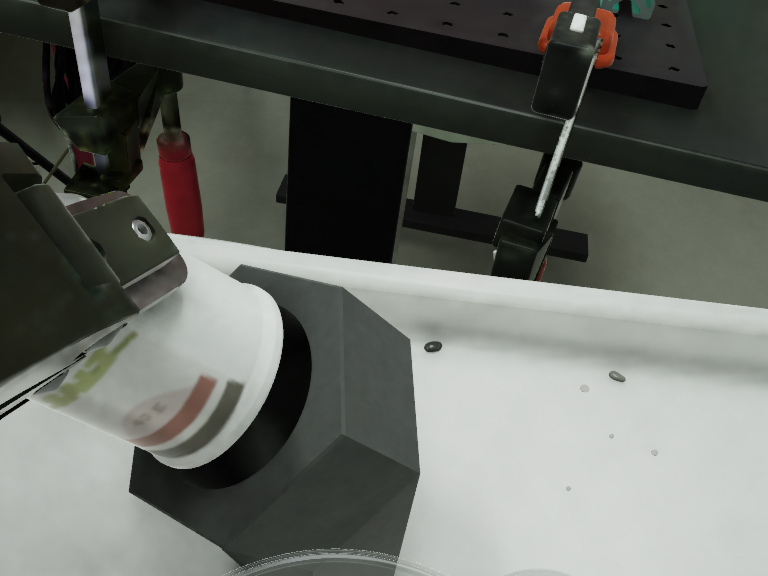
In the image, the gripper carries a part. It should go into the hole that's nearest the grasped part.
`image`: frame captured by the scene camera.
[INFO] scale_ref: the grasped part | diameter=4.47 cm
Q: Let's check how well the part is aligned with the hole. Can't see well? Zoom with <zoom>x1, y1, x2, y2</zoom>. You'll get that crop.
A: <zoom>50, 150, 420, 520</zoom>
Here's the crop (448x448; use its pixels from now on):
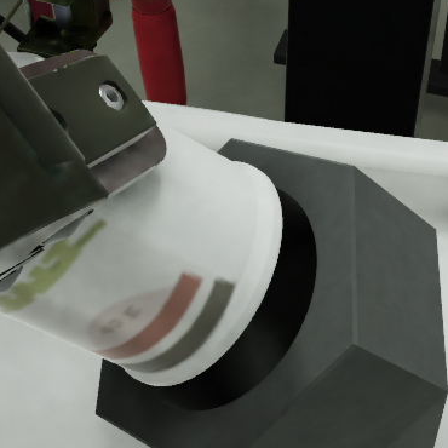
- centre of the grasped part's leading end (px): (201, 272)
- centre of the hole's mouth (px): (220, 291)
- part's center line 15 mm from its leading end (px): (137, 241)
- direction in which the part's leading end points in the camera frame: [0.63, 0.45, 0.63]
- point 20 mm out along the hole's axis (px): (144, 254)
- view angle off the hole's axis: 47°
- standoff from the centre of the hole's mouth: 3.9 mm
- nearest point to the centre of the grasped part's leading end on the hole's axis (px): (206, 284)
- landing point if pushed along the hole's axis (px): (215, 279)

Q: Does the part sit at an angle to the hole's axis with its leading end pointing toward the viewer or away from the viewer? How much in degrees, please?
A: 10° toward

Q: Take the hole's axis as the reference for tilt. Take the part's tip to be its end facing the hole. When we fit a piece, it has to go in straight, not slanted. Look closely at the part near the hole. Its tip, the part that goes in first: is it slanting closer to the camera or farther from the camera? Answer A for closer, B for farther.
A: A

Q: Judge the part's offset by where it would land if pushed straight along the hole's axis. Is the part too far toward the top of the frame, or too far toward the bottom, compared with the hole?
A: Too far toward the top

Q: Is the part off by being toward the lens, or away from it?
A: Away from the lens, 2.7 mm.

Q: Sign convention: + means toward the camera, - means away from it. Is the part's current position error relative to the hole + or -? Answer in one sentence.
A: The error is -.
